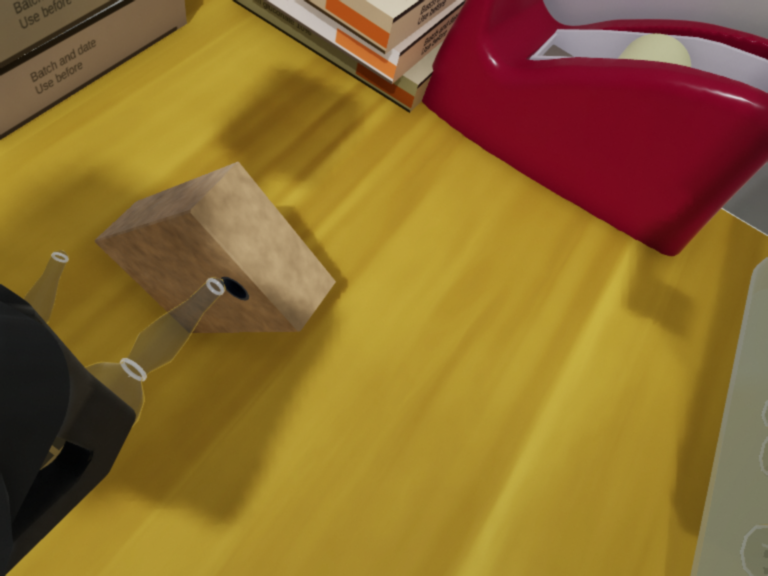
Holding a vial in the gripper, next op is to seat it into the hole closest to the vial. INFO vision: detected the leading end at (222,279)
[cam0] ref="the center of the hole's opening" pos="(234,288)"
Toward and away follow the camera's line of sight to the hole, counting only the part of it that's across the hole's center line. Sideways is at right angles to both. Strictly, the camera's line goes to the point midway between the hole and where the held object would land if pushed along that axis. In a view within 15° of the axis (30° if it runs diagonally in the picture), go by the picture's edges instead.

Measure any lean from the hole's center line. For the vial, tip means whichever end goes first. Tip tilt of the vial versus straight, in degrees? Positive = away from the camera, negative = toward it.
+7.6°
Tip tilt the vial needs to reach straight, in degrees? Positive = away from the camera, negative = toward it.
-7.6°
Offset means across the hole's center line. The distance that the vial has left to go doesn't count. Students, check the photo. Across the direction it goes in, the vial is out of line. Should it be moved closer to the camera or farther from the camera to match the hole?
Farther
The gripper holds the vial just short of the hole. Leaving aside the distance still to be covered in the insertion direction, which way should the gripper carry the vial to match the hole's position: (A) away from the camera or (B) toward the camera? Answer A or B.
A
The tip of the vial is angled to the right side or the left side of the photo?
It is angled to the right side.
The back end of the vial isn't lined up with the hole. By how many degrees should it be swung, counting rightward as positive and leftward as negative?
+3.1°
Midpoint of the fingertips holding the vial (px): (83,420)
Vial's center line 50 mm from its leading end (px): (69,434)
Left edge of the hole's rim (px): (223,279)
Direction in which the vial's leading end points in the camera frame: [0.44, -0.63, 0.64]
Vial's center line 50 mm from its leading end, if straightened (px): (78,447)
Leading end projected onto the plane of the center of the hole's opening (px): (225,276)
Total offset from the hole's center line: 4.6 mm
